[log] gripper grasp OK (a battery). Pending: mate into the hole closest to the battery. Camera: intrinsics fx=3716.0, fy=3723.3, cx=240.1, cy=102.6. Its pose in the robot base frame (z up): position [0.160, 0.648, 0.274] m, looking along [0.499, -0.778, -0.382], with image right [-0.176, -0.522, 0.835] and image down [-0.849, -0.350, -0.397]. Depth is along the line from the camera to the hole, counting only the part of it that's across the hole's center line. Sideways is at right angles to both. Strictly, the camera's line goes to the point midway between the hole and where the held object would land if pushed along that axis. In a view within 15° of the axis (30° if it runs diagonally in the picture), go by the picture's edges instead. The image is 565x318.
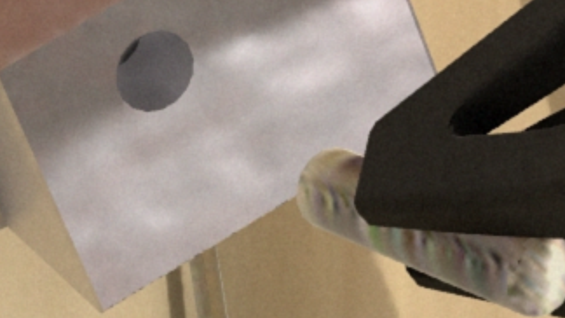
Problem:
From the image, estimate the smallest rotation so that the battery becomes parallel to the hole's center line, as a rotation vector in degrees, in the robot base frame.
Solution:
[-4, -9, -1]

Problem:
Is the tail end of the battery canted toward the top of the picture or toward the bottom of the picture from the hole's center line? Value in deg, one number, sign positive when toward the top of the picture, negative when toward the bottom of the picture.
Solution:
+9.5

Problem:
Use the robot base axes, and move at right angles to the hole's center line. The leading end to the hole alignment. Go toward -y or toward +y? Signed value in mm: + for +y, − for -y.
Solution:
+3.6

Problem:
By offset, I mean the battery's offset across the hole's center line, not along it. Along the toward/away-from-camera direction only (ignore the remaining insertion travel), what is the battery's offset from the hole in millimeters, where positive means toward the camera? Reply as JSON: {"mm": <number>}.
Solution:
{"mm": -3.7}

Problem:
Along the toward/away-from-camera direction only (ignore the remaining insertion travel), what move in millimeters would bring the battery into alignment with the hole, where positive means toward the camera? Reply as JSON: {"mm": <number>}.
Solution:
{"mm": 3.7}

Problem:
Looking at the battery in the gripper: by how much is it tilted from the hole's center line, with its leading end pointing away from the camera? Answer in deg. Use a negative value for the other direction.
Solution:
-2.7

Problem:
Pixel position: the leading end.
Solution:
[323, 184]

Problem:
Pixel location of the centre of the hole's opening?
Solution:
[154, 71]

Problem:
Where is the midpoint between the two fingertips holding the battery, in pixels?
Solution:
[392, 206]

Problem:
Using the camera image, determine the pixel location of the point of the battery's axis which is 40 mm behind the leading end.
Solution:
[523, 266]

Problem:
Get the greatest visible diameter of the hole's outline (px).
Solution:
86 px

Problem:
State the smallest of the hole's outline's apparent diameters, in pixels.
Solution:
72 px

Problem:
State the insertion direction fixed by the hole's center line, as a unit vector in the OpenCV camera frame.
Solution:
[-0.44, -0.33, 0.84]

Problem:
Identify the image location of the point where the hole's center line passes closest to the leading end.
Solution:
[295, 180]

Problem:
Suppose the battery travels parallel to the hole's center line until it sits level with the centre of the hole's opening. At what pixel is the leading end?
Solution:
[181, 75]
